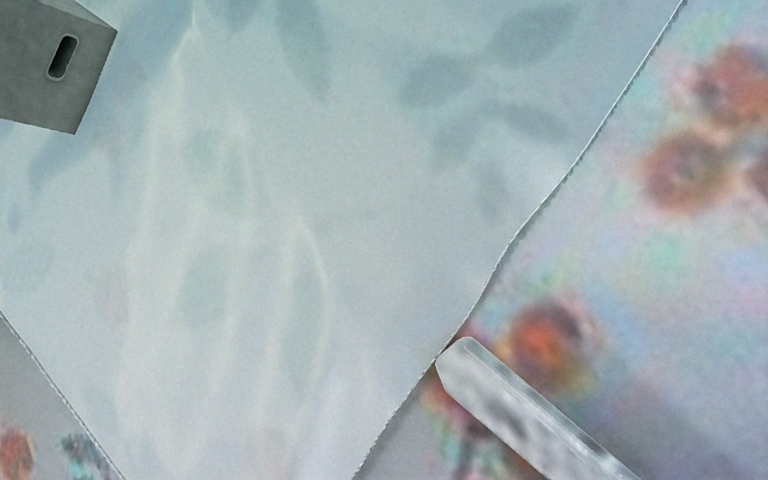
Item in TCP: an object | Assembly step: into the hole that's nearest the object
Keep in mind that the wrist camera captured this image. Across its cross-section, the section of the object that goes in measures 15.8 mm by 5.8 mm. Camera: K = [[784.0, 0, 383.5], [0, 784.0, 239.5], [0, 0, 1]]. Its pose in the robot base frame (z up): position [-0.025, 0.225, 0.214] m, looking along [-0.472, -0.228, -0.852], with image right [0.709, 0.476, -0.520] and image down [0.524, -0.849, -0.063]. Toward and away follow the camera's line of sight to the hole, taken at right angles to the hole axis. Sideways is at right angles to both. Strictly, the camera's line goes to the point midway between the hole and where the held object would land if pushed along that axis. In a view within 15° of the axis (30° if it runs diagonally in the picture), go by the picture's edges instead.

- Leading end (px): x=441, y=352
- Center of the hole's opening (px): x=62, y=57
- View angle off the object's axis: 75°
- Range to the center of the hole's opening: 31.9 cm
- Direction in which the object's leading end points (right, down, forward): [-0.72, -0.57, 0.39]
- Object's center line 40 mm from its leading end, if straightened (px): x=571, y=455
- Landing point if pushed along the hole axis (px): x=62, y=50
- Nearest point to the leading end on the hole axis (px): x=439, y=359
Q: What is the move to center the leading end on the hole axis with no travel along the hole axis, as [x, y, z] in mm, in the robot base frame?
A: [0.0, -2.4, -1.2]
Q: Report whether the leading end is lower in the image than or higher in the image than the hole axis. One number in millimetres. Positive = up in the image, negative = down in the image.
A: 1.9
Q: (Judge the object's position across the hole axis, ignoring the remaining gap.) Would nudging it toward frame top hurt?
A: Yes
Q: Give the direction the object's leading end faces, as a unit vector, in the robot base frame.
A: [-1.00, 0.05, 0.08]
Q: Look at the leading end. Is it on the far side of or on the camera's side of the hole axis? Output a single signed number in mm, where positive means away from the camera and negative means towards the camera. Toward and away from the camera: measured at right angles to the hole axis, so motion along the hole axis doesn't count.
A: -1.9
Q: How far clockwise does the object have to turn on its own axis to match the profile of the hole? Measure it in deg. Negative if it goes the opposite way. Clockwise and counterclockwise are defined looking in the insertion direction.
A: 16
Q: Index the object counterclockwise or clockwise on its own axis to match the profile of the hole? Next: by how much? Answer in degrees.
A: Clockwise, 16°
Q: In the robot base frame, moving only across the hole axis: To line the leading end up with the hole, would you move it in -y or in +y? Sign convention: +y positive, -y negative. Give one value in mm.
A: -2.4
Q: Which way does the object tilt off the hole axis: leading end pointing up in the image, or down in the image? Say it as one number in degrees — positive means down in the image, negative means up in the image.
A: -1
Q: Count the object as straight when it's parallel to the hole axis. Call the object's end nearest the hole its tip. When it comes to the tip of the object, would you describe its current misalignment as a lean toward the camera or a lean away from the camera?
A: Toward
